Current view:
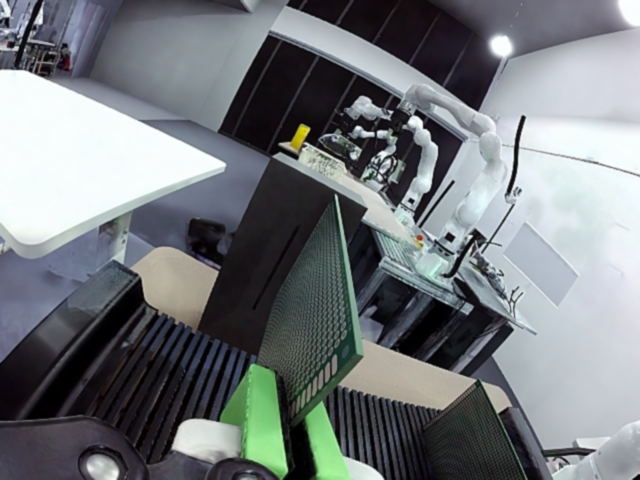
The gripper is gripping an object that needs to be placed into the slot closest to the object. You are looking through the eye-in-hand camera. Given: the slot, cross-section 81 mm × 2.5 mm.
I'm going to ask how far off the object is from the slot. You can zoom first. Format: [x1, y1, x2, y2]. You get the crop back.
[140, 100, 520, 480]
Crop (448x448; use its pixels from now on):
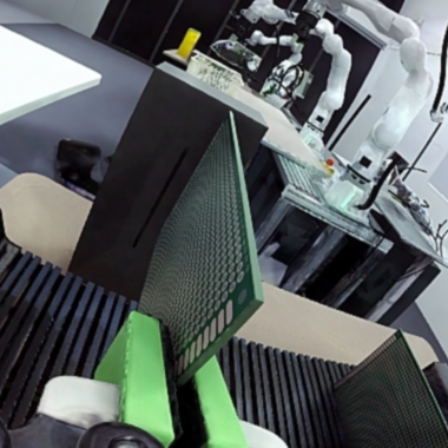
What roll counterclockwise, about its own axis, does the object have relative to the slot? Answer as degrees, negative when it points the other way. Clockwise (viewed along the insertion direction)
0
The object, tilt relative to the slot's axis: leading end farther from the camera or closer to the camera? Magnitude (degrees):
1 deg farther
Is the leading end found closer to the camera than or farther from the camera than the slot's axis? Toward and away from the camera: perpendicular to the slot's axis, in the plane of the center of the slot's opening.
Closer
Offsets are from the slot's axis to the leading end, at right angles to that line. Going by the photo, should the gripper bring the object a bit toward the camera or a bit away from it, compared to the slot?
A bit away from the camera, 30.9 mm.
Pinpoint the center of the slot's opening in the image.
(158, 201)
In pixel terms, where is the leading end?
(191, 179)
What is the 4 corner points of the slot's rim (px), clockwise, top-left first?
(186, 145), (190, 147), (135, 247), (131, 246)
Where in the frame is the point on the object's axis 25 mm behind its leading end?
(187, 202)
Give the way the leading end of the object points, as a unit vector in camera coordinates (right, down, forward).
[0.02, -0.37, 0.93]
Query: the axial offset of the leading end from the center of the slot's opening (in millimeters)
23.6
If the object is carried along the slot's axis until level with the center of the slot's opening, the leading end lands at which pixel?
(194, 161)
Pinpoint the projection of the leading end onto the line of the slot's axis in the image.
(151, 221)
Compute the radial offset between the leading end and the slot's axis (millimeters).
34.4
